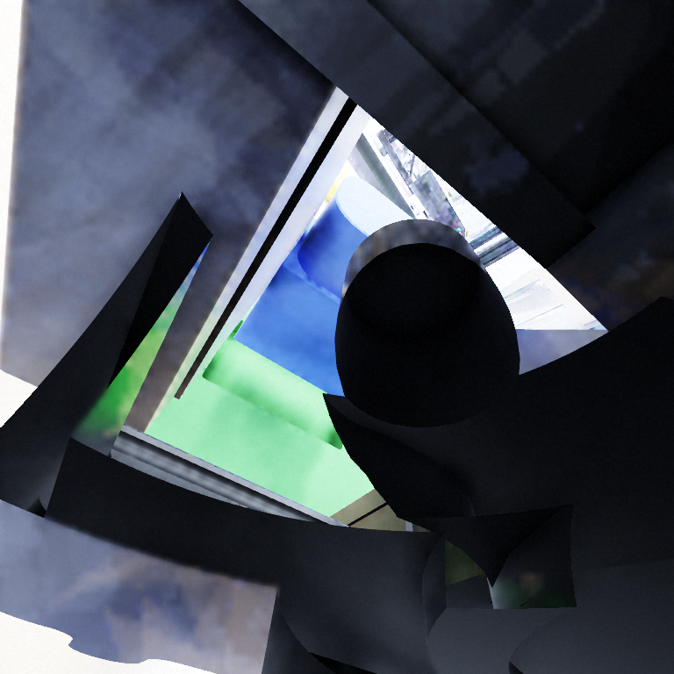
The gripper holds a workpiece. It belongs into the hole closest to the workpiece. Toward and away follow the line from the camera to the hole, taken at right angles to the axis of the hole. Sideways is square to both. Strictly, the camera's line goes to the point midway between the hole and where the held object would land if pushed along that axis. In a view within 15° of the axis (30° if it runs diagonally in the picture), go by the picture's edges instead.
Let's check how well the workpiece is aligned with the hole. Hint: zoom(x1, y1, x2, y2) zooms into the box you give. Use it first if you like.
zoom(150, 240, 470, 560)
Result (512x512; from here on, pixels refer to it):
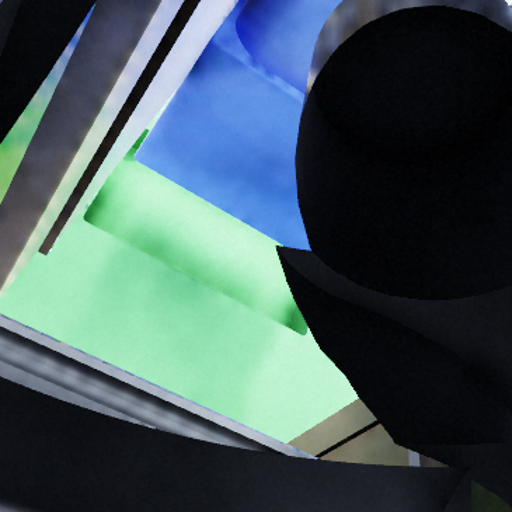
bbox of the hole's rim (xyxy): [81, 125, 327, 337]
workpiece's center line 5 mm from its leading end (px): (283, 171)
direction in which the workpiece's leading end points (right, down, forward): [-0.55, 0.53, 0.65]
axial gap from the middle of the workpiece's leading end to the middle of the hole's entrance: 26 mm
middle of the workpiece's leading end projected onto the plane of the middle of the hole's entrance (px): (225, 225)
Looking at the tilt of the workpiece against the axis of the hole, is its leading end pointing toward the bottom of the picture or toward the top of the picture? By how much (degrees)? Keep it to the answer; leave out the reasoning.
1° down
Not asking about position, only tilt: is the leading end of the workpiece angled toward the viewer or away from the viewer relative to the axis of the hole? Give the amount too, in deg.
1° toward
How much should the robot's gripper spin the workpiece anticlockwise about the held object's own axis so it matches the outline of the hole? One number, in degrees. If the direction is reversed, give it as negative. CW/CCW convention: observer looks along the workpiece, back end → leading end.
0
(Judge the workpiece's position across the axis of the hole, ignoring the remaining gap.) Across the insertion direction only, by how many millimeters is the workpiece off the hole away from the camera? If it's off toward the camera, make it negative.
+2 mm
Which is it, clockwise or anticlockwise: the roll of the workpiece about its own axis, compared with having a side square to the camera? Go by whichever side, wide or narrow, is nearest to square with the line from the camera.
anticlockwise
